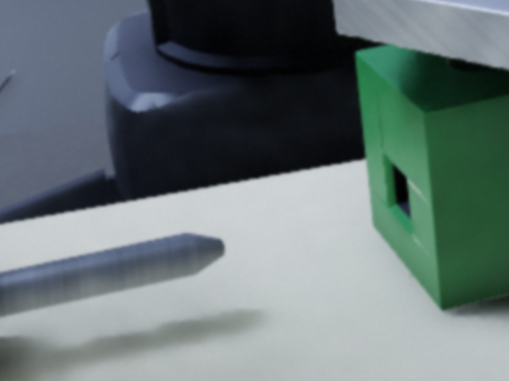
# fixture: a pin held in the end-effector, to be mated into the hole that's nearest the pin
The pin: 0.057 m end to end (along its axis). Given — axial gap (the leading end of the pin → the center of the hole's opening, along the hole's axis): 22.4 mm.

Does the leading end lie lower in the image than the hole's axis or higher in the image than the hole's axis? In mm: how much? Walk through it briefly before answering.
Leading end at [224, 246], hole at [399, 193]
Gap along the axis ≈ 22.4 mm
Pushed straight in, it lands at [403, 206]
Its miss has a component of 13.0 px toward the bottom of the picture
Scale that way ≈ 8.48 px/mm
Offset = 13.0 / 8.48 = 1.5 mm
Answer: 1.5 mm lower
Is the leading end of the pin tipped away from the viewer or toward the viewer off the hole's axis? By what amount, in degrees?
0 degrees
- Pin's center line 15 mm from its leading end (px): [99, 273]
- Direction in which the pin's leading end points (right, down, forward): [0.97, -0.17, 0.14]
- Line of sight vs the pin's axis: 82 degrees
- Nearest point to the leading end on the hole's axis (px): [221, 233]
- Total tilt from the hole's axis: 1 degree
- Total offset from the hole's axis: 1.5 mm
